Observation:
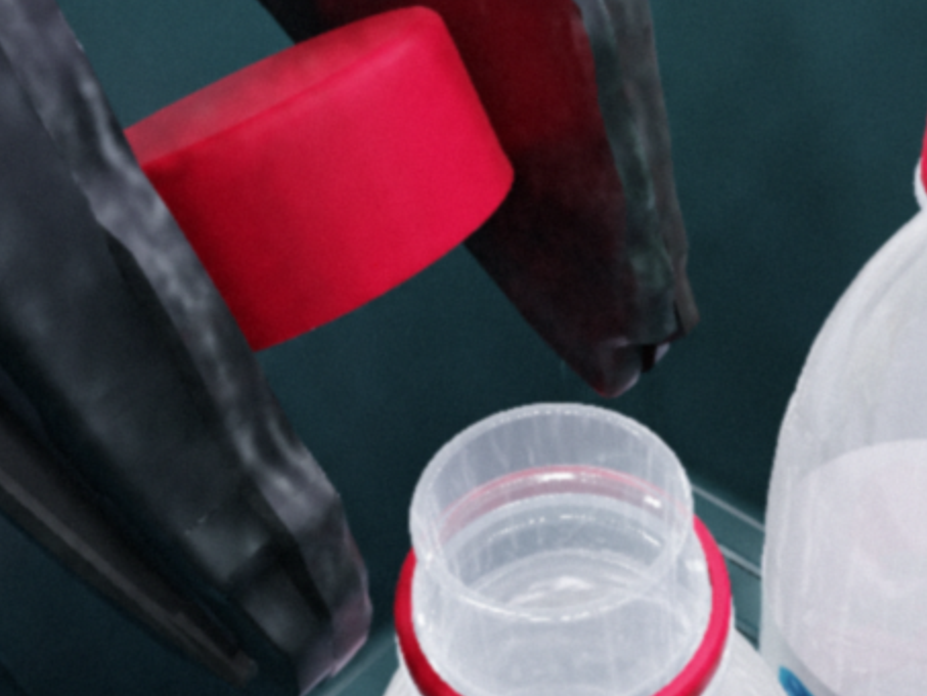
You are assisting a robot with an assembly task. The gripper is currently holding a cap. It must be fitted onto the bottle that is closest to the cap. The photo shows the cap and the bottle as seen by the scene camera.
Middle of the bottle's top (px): (549, 502)
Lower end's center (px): (319, 257)
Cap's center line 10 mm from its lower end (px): (257, 136)
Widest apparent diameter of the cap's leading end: 428 px
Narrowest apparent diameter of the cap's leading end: 110 px
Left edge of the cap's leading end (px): (129, 342)
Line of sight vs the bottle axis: 40.0°
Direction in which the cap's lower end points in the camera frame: [0.39, 0.84, 0.37]
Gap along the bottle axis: 26.6 mm
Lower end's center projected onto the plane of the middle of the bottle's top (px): (379, 489)
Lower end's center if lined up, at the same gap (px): (522, 264)
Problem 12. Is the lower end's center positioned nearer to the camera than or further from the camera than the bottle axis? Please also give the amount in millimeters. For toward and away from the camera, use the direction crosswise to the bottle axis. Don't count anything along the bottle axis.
Further, 5.2 mm
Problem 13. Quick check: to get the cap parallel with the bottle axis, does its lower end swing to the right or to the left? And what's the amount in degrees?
Left, 14.5°
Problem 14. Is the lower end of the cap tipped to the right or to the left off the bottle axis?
Right
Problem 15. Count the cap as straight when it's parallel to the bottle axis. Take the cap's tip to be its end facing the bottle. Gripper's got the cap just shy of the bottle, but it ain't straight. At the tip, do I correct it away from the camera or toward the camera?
Away
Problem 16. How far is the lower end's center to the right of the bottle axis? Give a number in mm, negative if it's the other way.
-14.6
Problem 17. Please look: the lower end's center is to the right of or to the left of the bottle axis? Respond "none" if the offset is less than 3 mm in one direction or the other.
Left
